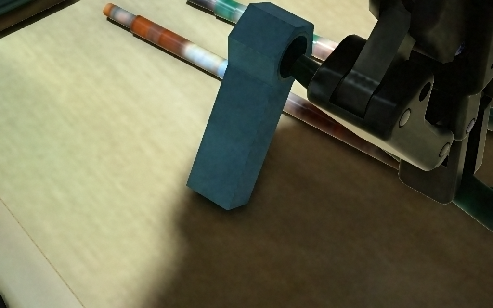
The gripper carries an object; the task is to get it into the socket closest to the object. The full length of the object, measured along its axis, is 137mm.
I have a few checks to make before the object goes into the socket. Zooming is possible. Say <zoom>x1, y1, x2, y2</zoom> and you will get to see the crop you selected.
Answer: <zoom>230, 10, 340, 120</zoom>
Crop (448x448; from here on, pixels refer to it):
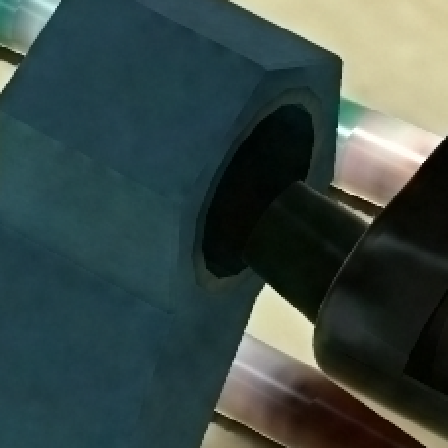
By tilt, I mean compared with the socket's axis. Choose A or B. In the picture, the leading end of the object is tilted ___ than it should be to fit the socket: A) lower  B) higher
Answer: B
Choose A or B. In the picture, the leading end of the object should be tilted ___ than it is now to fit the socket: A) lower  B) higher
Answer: A
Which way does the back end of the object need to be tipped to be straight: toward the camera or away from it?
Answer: The back end needs to be tipped toward the camera.
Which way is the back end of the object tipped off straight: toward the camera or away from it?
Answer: The back end is tipped away from the camera.
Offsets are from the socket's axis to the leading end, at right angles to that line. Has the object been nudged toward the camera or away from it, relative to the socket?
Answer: Away from it
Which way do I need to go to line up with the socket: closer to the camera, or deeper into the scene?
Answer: Closer to the camera.
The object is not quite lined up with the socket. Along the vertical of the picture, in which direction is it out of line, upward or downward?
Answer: Downward
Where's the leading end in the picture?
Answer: [269, 220]
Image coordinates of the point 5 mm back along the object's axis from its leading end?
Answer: [313, 252]
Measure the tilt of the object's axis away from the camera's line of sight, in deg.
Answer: 77°
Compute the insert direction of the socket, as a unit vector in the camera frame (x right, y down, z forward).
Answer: [-0.79, -0.45, 0.41]
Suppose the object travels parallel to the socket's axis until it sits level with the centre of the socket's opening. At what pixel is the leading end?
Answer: [253, 211]
